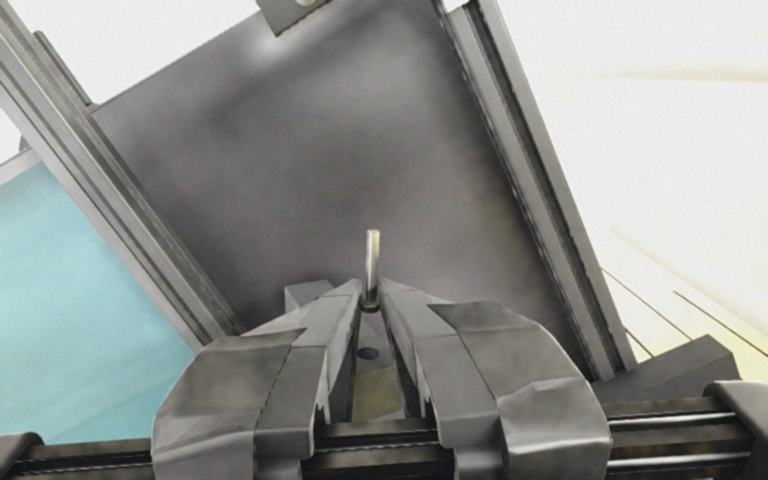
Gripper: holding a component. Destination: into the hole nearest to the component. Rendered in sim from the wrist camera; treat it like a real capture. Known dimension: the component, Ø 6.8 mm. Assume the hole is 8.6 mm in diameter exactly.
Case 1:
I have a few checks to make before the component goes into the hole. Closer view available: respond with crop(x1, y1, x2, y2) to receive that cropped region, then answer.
crop(240, 200, 470, 430)
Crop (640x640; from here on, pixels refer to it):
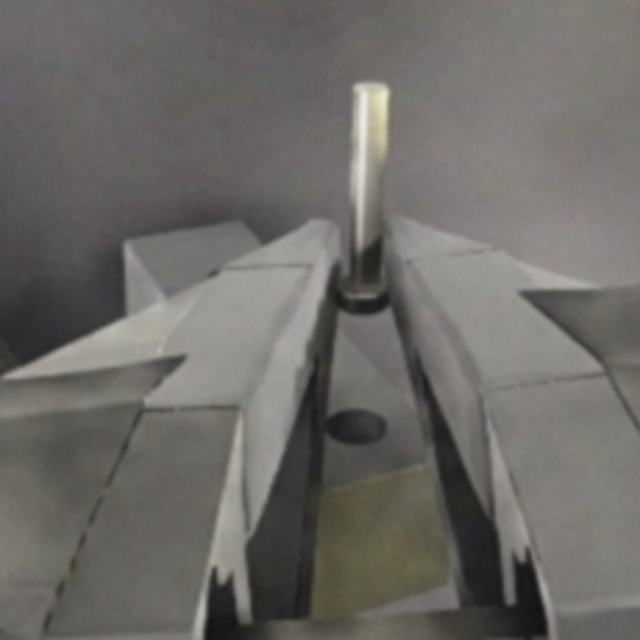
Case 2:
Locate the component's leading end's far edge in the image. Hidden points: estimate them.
[362, 292]
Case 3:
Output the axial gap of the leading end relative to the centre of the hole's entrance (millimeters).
21.2 mm
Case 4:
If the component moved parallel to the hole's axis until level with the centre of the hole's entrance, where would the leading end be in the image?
[357, 448]
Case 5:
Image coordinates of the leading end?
[362, 304]
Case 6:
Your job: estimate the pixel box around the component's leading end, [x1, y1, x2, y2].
[335, 292, 389, 317]
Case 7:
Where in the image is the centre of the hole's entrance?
[356, 426]
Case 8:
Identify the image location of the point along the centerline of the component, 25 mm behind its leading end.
[367, 116]
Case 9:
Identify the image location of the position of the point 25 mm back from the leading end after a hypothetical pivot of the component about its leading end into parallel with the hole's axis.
[367, 118]
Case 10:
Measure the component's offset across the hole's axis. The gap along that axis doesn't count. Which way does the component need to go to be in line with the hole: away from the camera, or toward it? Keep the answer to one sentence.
It needs to go away from the camera.
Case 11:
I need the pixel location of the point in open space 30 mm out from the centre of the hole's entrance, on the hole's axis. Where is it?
[362, 224]
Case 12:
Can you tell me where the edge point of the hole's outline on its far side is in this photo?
[357, 409]
